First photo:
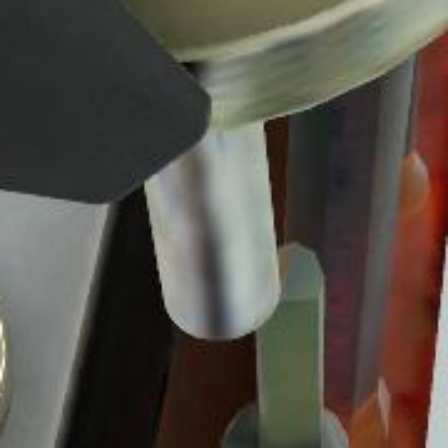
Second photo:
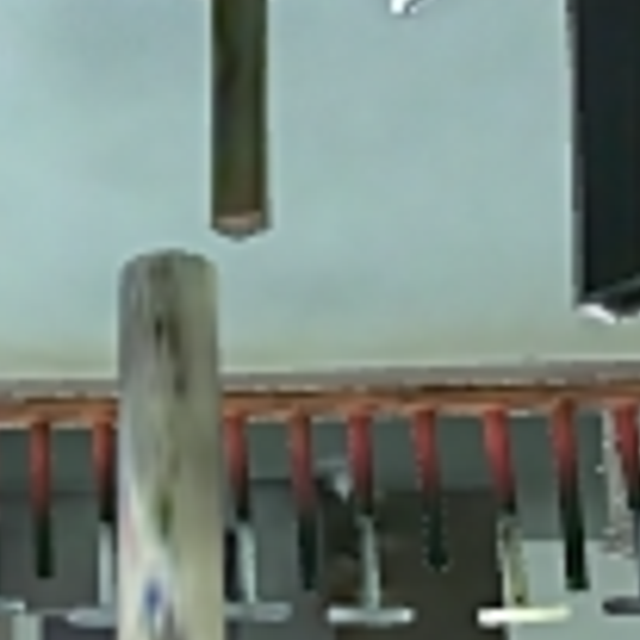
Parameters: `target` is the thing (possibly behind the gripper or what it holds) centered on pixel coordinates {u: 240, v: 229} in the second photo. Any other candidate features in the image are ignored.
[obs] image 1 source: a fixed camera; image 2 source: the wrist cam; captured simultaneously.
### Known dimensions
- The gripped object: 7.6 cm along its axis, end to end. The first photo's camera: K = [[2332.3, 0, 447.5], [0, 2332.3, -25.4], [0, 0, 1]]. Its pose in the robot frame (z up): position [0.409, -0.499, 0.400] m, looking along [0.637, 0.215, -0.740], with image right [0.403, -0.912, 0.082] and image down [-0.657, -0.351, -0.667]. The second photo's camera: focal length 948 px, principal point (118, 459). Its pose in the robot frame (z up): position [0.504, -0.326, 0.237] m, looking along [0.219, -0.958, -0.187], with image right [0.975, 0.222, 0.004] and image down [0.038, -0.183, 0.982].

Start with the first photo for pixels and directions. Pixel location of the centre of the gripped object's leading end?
(222, 291)
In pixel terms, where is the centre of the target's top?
(288, 271)
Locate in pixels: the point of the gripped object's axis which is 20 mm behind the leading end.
(206, 177)
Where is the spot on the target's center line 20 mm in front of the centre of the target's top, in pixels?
(294, 162)
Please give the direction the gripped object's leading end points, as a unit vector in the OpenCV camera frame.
[0.01, 0.67, 0.74]
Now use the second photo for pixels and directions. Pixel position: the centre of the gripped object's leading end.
(169, 274)
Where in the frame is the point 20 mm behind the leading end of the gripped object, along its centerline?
(169, 424)
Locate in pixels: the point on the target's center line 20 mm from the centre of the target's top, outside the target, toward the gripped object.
(244, 373)
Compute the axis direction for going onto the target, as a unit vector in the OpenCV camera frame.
[0.00, -0.98, 0.19]
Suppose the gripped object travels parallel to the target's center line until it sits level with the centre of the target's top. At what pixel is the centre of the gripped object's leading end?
(168, 213)
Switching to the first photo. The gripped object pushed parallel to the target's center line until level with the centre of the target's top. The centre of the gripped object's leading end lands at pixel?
(221, 334)
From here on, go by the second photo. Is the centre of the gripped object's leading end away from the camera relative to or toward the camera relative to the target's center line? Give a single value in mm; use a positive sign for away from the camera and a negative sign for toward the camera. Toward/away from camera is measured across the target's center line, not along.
-6.0
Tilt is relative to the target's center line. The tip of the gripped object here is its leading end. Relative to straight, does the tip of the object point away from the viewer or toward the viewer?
away
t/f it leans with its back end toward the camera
true
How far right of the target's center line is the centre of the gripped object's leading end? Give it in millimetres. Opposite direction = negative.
-9.4
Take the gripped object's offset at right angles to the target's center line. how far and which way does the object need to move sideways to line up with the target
9.4 mm right
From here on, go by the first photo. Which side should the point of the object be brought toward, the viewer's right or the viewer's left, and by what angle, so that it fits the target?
The viewer's left, 5.0°
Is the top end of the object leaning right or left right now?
Left
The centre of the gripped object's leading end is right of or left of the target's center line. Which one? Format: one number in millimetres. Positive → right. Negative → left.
-7.1
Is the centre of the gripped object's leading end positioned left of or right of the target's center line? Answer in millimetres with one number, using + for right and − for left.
-7.1
